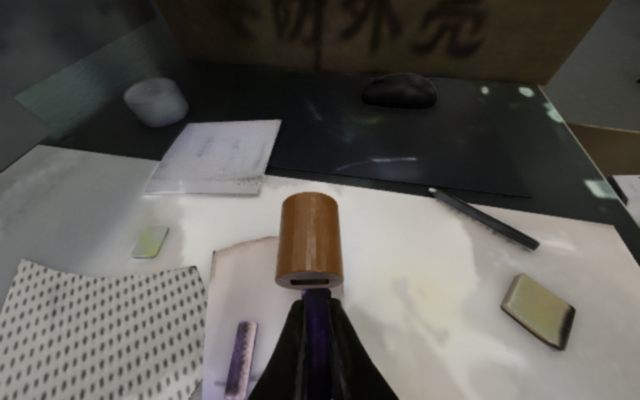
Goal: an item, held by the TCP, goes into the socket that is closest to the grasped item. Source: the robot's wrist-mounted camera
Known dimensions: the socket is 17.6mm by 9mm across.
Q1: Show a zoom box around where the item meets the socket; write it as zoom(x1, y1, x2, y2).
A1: zoom(220, 180, 440, 400)
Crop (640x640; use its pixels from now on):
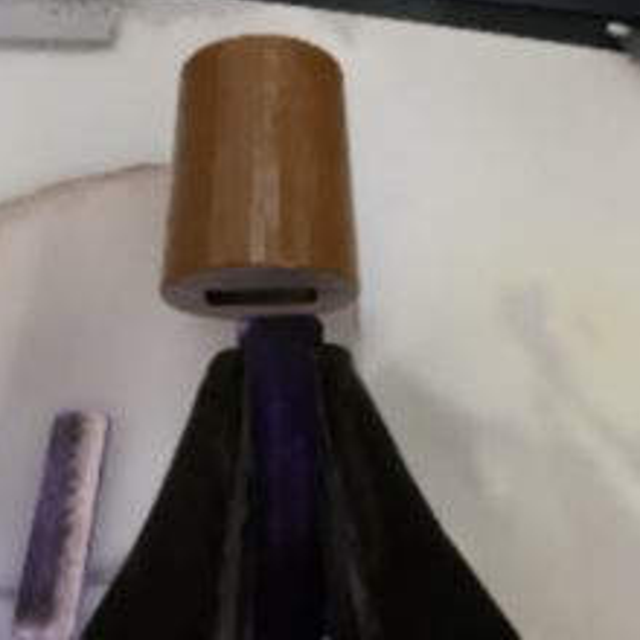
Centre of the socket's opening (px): [261, 297]
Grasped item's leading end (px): [279, 315]
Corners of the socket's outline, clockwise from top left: [202, 290], [318, 288], [315, 303], [207, 305]
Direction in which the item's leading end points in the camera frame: [-0.04, -0.94, 0.34]
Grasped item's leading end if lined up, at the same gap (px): [260, 321]
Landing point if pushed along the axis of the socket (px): [279, 290]
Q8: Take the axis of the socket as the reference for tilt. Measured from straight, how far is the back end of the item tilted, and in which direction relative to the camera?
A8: 16°, away from the camera
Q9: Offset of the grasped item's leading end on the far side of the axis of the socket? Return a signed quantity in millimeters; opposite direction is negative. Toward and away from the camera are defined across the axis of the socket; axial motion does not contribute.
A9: -3.8
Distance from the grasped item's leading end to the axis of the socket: 4.7 mm
